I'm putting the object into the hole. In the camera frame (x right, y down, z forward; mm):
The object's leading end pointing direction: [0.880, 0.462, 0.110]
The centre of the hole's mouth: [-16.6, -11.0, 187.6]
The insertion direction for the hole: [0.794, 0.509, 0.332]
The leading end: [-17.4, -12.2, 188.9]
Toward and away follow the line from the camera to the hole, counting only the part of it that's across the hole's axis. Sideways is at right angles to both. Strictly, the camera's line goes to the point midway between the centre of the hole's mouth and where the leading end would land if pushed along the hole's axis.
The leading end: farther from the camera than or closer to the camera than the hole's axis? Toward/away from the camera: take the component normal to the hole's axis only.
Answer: farther
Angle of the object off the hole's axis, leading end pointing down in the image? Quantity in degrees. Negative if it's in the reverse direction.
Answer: -5
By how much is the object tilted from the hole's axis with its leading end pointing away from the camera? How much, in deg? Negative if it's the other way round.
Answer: -13
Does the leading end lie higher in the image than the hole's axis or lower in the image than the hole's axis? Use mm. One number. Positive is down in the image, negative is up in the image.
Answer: -0.6
